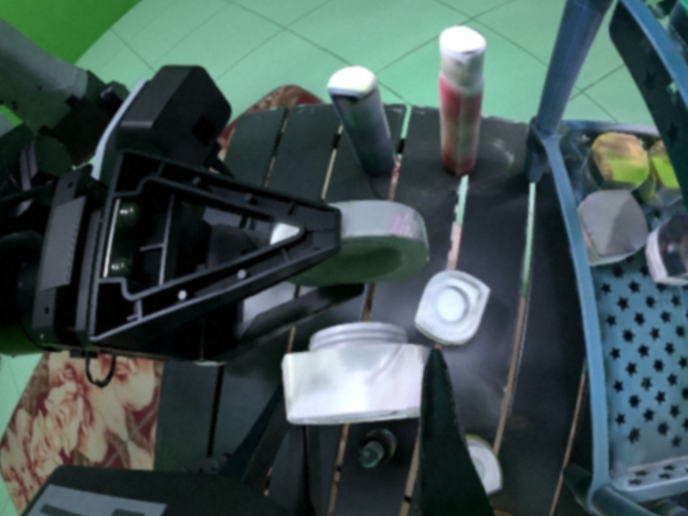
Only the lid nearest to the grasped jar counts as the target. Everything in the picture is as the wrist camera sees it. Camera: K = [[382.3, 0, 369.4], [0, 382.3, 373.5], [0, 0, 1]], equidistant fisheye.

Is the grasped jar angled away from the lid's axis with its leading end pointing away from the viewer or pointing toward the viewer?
Away

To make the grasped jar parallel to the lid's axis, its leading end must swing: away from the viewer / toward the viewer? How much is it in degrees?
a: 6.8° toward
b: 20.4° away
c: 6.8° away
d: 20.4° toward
a

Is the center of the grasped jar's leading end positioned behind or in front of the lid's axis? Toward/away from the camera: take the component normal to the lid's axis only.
Behind

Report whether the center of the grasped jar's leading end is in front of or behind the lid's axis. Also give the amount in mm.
Behind, 11.3 mm

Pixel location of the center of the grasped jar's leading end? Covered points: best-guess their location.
(357, 337)

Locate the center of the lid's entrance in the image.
(351, 265)

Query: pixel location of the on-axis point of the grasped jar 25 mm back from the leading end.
(363, 404)

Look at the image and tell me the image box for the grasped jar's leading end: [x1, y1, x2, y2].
[309, 322, 405, 350]

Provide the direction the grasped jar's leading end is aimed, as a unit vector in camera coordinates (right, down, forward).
[-0.08, -0.98, 0.18]

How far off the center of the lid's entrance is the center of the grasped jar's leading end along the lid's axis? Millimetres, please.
24.5 mm

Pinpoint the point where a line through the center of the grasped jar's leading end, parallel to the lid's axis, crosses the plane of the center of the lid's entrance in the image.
(352, 275)
